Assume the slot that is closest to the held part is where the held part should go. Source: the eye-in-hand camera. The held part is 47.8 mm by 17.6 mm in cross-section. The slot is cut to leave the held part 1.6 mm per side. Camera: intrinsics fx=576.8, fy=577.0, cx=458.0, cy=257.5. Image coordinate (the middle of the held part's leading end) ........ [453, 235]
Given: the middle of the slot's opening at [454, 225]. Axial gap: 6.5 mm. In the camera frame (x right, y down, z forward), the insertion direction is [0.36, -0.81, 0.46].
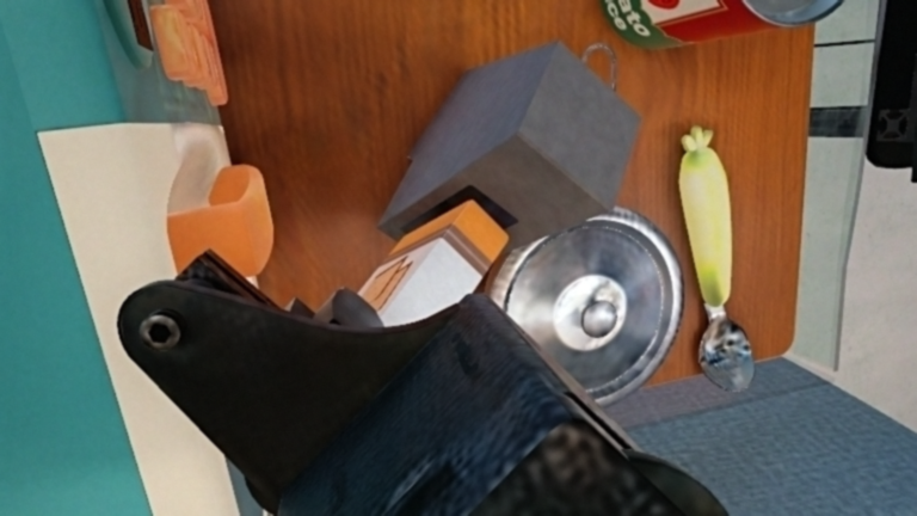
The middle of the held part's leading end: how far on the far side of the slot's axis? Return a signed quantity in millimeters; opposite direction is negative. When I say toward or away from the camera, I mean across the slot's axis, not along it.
-5.4
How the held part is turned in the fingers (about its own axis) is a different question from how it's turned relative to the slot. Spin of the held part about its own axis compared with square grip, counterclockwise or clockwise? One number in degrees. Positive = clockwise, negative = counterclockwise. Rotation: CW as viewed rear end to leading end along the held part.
0
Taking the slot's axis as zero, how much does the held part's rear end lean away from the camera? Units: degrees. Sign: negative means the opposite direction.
-1
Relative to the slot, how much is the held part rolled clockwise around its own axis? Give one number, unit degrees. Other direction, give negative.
0
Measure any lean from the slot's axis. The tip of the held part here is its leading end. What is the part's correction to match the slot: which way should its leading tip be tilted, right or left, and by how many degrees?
Left, 11 degrees
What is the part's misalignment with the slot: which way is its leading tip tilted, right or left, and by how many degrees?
Right, 11 degrees
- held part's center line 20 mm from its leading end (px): [421, 278]
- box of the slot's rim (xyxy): [398, 183, 520, 258]
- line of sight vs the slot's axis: 60°
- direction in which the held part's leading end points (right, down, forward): [0.52, -0.71, 0.48]
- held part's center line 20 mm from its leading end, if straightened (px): [431, 284]
